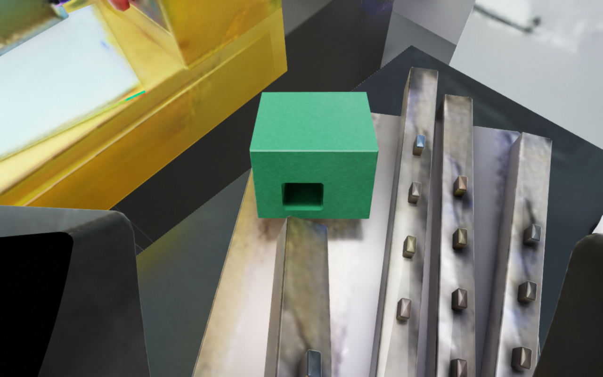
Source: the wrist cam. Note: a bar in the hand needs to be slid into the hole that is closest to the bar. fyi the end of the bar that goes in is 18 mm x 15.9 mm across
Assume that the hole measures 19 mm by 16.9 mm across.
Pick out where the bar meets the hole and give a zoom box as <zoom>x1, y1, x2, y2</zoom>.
<zoom>180, 130, 420, 370</zoom>
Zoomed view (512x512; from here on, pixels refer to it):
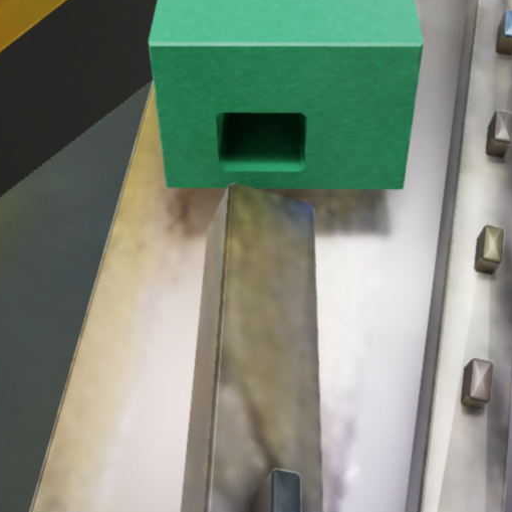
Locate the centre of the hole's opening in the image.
[261, 143]
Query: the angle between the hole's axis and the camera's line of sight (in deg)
42
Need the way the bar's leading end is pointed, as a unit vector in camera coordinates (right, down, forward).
[0.03, -0.67, 0.75]
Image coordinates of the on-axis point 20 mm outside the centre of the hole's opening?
[259, 211]
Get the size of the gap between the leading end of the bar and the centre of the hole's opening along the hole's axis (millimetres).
17
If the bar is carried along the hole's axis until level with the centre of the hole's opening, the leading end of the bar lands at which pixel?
[262, 157]
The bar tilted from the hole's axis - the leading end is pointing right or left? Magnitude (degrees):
0°
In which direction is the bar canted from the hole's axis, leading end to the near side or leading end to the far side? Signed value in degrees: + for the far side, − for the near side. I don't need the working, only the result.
-1
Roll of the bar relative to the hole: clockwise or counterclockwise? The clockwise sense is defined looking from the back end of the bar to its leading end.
clockwise
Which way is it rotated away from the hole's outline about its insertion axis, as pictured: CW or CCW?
CW
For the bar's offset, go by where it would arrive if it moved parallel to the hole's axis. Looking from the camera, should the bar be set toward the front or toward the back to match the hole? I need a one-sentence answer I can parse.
It should be set toward the front.
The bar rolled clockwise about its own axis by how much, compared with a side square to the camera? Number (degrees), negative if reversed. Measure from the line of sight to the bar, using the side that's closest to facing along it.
+18
